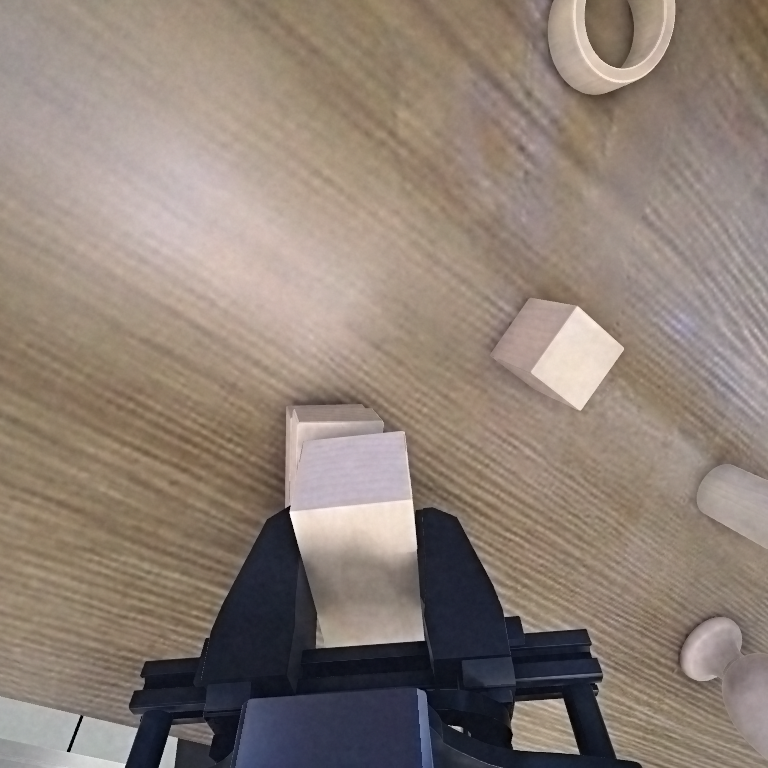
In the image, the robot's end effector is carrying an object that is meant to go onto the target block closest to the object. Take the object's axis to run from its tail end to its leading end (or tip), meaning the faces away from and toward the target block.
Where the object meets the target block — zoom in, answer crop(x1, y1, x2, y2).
crop(190, 320, 510, 640)
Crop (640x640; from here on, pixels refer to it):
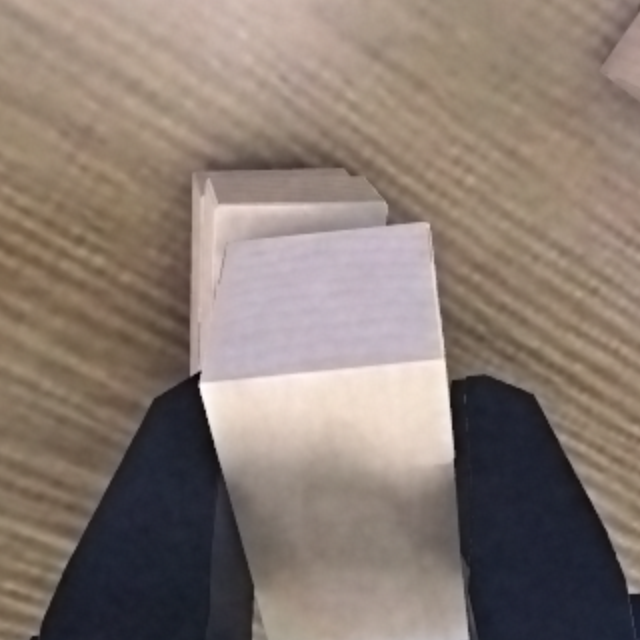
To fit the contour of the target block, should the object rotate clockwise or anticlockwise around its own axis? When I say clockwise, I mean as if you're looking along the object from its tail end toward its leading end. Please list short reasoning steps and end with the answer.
Across its leading end, its midline runs from (260, 396) to (444, 378)
Matched to the target block, that would run from (259, 381) to (443, 393)
So it's rolled about 13° anticlockwise
Answer: clockwise
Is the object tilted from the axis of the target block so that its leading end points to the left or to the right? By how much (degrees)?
right, 18°
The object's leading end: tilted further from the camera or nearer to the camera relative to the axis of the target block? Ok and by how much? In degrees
nearer, 9°
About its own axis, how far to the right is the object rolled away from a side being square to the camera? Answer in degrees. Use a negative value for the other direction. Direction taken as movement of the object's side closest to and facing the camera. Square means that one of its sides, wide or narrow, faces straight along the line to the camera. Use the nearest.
-7
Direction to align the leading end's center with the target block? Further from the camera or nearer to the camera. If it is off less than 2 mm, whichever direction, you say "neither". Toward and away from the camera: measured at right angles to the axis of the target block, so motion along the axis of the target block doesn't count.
neither
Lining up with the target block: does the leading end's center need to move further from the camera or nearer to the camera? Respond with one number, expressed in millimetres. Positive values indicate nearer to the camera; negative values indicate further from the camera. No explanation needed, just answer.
-0.4
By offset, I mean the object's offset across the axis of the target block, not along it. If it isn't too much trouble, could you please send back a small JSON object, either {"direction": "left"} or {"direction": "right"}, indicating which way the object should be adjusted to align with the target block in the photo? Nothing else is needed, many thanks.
{"direction": "left"}
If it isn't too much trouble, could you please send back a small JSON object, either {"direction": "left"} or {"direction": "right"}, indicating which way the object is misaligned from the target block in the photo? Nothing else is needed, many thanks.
{"direction": "right"}
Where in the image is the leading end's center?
(352, 387)
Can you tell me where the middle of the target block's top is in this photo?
(294, 373)
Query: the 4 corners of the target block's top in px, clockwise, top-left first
(213, 204), (391, 201), (364, 521), (200, 539)
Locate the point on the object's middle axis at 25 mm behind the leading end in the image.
(352, 519)
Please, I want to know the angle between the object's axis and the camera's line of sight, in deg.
45°
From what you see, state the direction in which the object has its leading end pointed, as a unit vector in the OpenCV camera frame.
[-0.03, -0.50, 0.87]
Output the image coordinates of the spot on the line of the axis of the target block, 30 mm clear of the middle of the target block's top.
(334, 477)
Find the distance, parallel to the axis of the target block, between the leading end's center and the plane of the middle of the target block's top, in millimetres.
12.0 mm
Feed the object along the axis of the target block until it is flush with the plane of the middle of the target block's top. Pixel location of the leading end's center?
(335, 352)
